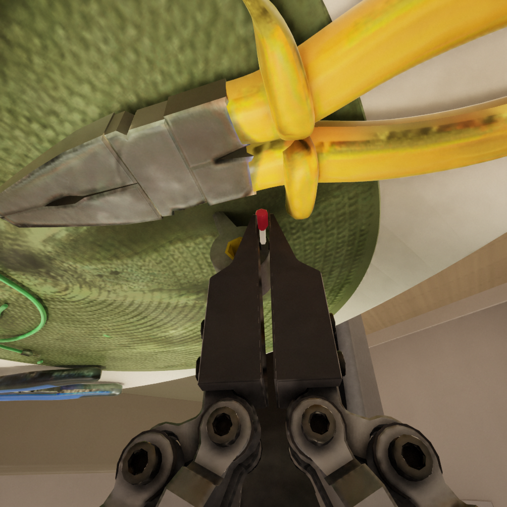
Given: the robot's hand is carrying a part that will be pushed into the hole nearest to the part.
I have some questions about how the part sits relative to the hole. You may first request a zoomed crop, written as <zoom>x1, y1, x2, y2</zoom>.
<zoom>200, 180, 320, 300</zoom>
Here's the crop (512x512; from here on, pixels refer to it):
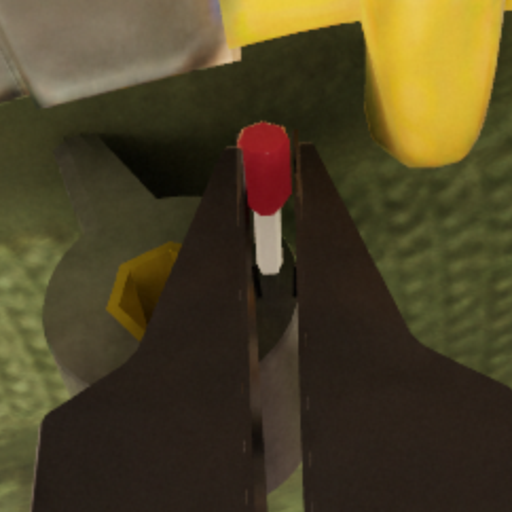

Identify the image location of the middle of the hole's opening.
(169, 291)

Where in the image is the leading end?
(269, 268)

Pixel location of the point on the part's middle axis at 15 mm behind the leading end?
(262, 142)

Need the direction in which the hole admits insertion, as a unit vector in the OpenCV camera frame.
[0.13, 0.60, 0.79]

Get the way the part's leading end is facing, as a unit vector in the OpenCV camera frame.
[0.06, 0.65, 0.75]

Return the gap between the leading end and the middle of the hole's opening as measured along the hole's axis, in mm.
1 mm

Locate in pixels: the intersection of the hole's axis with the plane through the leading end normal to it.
(167, 281)

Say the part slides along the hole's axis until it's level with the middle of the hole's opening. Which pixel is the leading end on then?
(270, 278)

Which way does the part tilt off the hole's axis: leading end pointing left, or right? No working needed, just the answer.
Left

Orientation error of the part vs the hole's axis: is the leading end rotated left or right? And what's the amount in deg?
Left, 5°

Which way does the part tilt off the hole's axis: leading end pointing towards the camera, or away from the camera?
Towards

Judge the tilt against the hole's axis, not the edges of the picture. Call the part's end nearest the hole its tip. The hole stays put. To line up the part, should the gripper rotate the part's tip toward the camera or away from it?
Rotate the tip 3° away from the camera.

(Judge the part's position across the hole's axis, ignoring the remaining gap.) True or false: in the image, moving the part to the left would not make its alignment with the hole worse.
True

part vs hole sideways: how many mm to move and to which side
9 mm, left

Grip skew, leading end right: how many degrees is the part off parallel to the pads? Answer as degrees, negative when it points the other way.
-2
